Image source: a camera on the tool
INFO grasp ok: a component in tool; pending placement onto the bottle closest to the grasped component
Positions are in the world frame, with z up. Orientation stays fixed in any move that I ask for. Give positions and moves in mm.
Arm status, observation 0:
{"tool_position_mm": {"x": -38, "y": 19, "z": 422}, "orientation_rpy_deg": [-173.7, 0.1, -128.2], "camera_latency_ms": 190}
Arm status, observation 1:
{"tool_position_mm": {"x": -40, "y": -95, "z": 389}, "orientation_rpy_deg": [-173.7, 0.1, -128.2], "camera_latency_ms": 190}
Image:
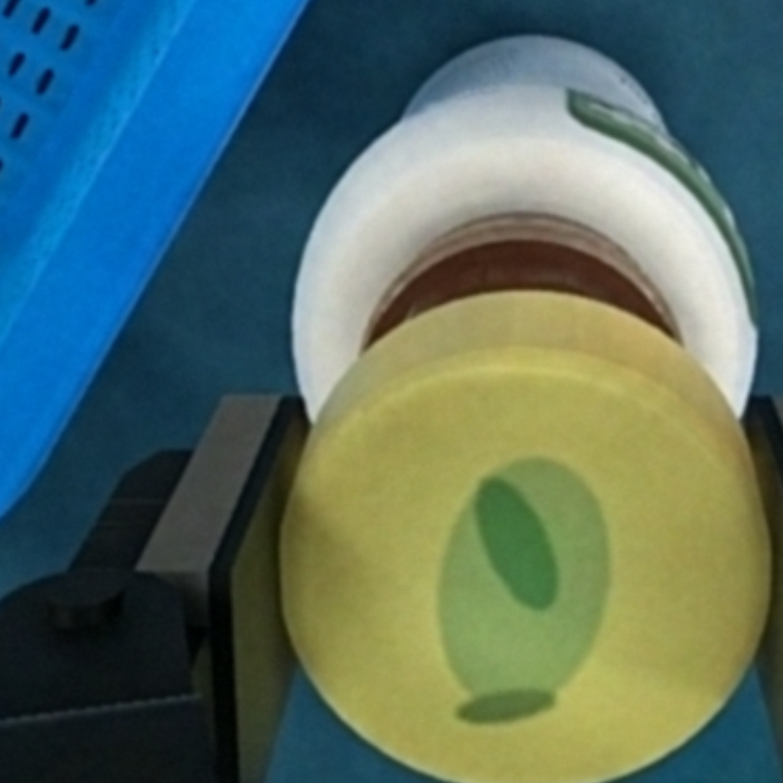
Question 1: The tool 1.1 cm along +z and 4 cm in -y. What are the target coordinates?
{"x": -40, "y": -135, "z": 400}
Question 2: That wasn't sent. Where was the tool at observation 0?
{"x": -38, "y": 19, "z": 422}
